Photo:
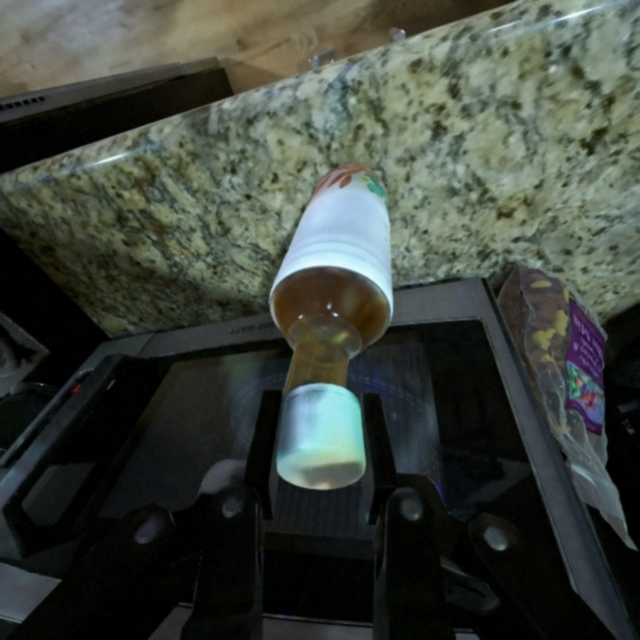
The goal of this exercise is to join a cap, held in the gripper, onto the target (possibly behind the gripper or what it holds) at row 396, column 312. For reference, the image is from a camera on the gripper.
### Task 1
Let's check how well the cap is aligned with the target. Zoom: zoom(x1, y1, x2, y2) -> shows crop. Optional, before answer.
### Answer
zoom(250, 370, 410, 530)
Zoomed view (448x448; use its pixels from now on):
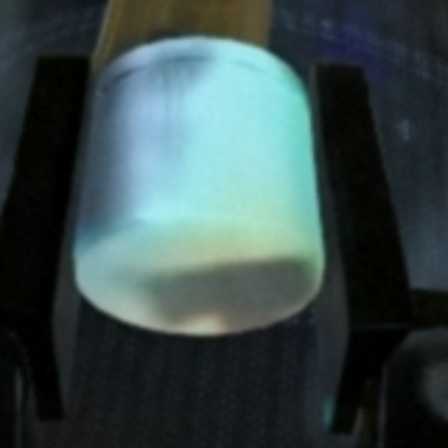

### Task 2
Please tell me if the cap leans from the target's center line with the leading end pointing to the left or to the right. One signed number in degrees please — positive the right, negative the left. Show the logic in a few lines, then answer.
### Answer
Leading end at (199, 107)
20 mm back along its center line: (197, 248)
If it were straight, that would be at (177, 251)
The difference has a component of 18.6 px to the right
At about 8.25 px/mm, that's 18.6 / 8.25 = 2.3 mm
Its rear end leans asin(2.3 / 20) = 7° that way, so its leading end points to the left
=> -7

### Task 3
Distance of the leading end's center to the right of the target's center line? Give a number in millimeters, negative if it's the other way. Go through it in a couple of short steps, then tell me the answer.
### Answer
Leading end at (199, 107), target at (175, 75)
Gap along the axis ≈ 4.9 mm
Pushed straight on, it lands at (204, 76)
Its miss has a component of 28.4 px to the right
Scale that way ≈ 7.0 px/mm
Offset = 28.4 / 7.0 = 4.1 mm
=> 4.1

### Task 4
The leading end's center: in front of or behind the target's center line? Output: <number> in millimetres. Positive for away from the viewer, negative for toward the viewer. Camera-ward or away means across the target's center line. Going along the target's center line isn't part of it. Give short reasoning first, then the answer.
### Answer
Leading end at (199, 107), target at (175, 75)
Gap along the axis ≈ 4.9 mm
Pushed straight on, it lands at (204, 76)
Its miss has a component of 3.9 px toward the viewer
Scale that way ≈ 3.86 px/mm
Offset = 3.9 / 3.86 = 1.0 mm
=> -1.0

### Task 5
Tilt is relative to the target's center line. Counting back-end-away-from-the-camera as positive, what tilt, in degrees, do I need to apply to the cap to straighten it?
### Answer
5 degrees

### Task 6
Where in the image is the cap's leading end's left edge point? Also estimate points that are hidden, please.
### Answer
(89, 98)

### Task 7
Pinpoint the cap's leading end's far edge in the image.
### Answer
(189, 167)
